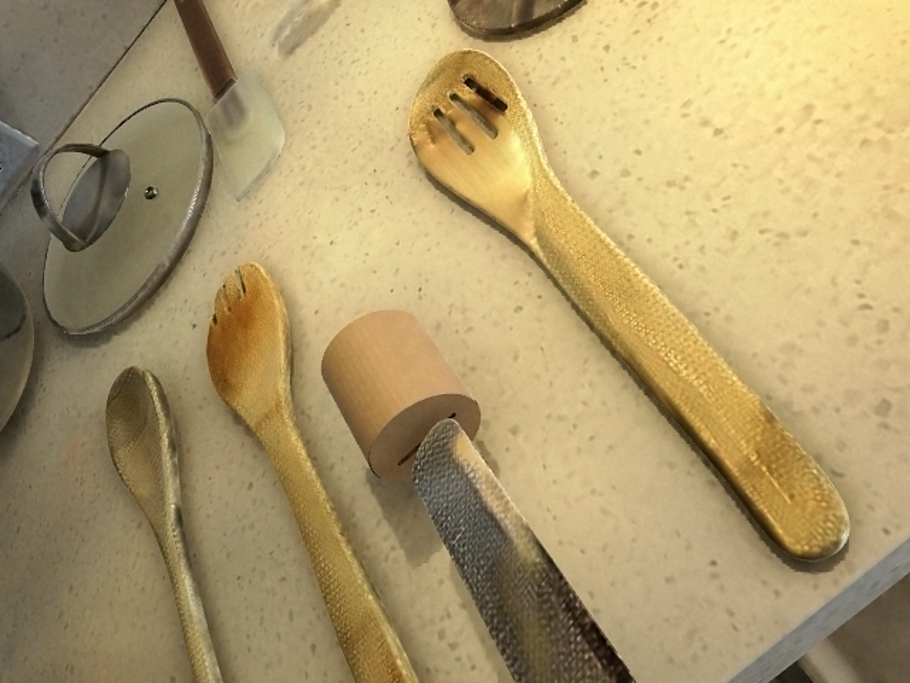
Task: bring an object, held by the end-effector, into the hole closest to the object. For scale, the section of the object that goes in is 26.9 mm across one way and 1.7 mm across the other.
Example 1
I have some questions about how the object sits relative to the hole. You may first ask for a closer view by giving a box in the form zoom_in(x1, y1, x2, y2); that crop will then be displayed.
zoom_in(250, 303, 630, 683)
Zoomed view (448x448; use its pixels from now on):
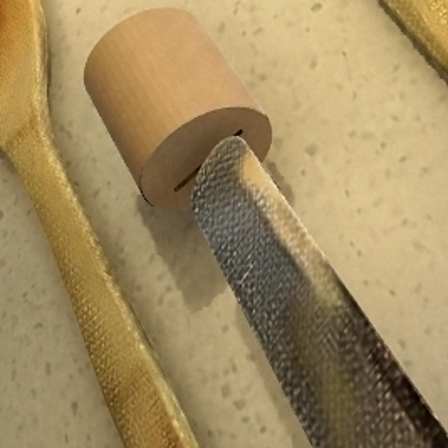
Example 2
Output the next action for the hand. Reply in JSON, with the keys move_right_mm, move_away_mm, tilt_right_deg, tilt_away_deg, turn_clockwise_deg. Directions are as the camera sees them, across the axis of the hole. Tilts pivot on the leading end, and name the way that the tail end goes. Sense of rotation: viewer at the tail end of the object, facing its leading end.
{"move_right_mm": 0.3, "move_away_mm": 5.7, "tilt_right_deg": 0, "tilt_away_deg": 19, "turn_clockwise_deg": 13}
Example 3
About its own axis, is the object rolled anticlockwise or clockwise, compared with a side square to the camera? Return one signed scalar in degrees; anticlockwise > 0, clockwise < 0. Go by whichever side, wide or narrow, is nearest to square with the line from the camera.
+29
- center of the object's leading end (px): [206, 160]
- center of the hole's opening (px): [208, 160]
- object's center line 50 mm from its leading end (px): [270, 260]
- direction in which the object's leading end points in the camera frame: [-0.34, -0.39, 0.85]
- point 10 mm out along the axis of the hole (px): [223, 185]
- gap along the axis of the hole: 3.5 mm
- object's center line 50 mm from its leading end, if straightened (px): [290, 296]
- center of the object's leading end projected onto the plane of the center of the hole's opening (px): [201, 151]
